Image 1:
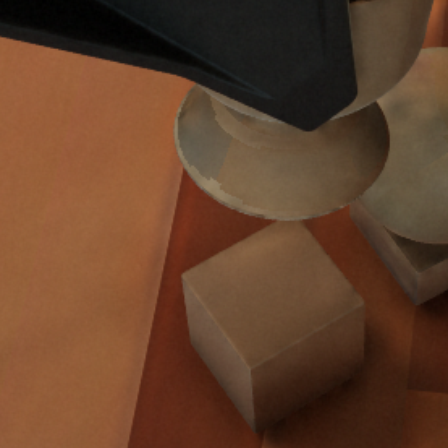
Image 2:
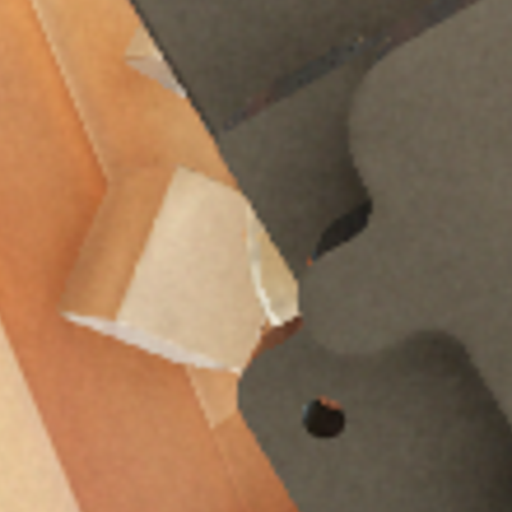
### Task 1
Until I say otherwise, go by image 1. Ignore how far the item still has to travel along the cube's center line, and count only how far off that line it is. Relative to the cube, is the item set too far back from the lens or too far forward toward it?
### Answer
Too far back from the lens, 4.0 mm.
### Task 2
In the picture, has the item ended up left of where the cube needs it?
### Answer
No
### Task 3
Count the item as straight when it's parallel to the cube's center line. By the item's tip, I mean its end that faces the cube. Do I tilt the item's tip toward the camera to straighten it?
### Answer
No.
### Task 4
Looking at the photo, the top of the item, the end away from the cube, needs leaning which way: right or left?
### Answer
left
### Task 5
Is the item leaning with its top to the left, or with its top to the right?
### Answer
Top to the right
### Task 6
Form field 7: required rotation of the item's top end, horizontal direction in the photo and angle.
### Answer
Left, 5°
